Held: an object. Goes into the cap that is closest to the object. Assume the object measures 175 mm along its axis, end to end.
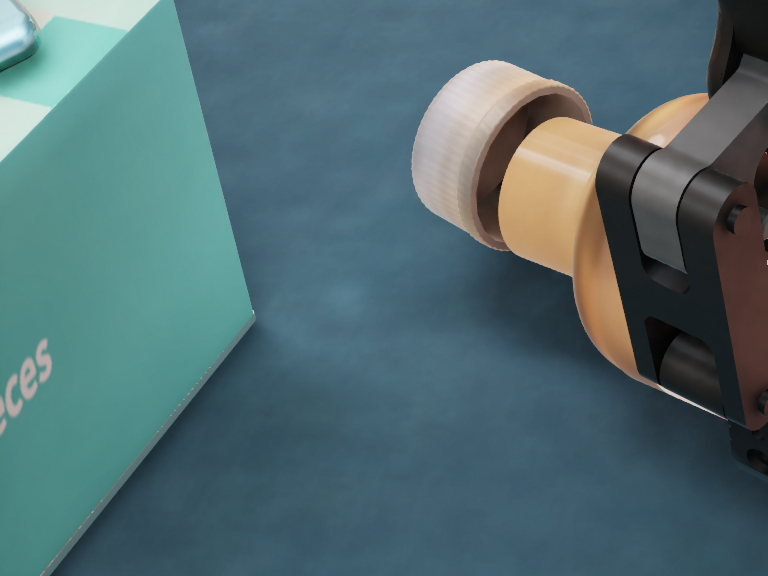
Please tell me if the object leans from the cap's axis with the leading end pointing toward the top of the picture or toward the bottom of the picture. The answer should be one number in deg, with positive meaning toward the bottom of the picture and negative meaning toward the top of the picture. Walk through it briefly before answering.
Leading end at (547, 188)
10 mm back along its center line: (580, 200)
If it were straight, that would be at (579, 204)
The difference has a component of 4.4 px toward the top of the picture
At about 4.39 px/mm, that's 4.4 / 4.39 = 1.0 mm
Its back end leans asin(1.0 / 10) = 6° that way, so its leading end points toward the bottom of the picture
=> +6

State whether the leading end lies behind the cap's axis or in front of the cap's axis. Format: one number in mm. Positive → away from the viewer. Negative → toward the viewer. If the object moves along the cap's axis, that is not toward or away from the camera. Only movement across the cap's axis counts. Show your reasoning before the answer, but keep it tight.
Leading end at (547, 188), cap at (532, 169)
Gap along the axis ≈ 4.1 mm
Pushed straight in, it lands at (534, 181)
Its miss has a component of 7.0 px away from the viewer
Scale that way ≈ 2.55 px/mm
Offset = 7.0 / 2.55 = 2.7 mm
=> +2.7
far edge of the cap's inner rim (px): (574, 190)
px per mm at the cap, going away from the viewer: 2.6
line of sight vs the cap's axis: 54°
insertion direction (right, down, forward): [-0.68, -0.40, 0.62]
